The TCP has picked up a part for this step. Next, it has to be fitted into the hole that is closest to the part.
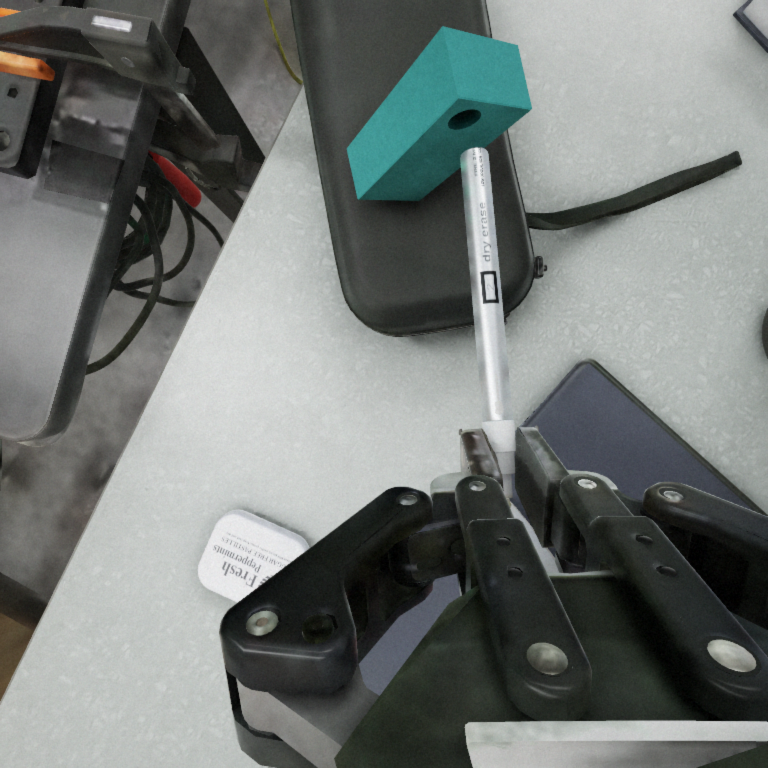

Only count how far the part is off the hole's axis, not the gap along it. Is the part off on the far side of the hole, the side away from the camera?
Yes
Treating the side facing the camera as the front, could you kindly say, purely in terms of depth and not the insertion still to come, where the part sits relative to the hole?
Behind it
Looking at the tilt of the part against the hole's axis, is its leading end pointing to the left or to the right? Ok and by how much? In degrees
Right, 7°
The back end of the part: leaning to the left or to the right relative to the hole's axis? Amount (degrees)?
Left, 7°
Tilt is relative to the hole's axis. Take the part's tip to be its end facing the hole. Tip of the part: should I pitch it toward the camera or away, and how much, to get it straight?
Toward, 8°
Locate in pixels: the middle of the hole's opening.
(464, 119)
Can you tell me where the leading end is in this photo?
(474, 154)
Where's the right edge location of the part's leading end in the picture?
(488, 151)
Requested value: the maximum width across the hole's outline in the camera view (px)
35 px
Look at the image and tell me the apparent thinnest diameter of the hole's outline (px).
16 px
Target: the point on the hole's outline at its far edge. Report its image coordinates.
(466, 127)
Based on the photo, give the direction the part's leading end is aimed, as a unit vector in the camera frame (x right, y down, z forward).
[-0.06, -0.99, 0.12]
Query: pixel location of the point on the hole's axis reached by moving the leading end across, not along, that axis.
(471, 151)
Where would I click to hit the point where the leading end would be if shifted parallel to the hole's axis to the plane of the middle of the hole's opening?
(466, 122)
